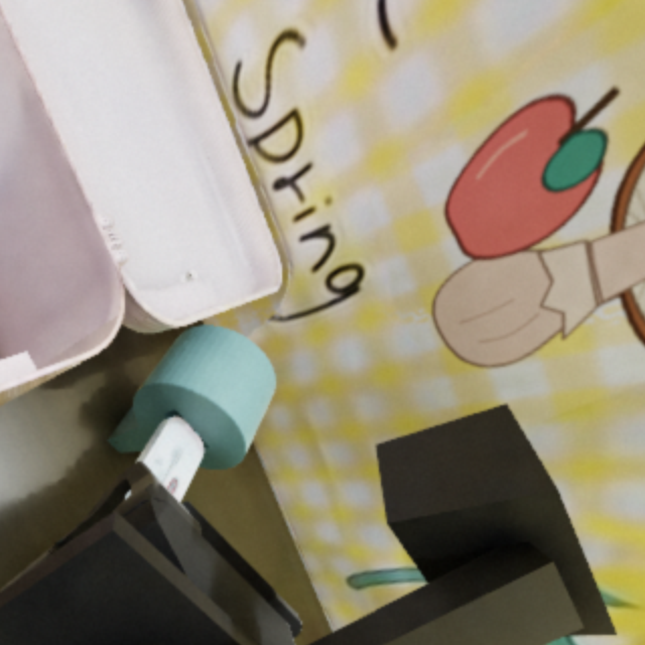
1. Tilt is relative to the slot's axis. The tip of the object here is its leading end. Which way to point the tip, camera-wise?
Toward the camera.
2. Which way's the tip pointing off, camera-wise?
Away from the camera.
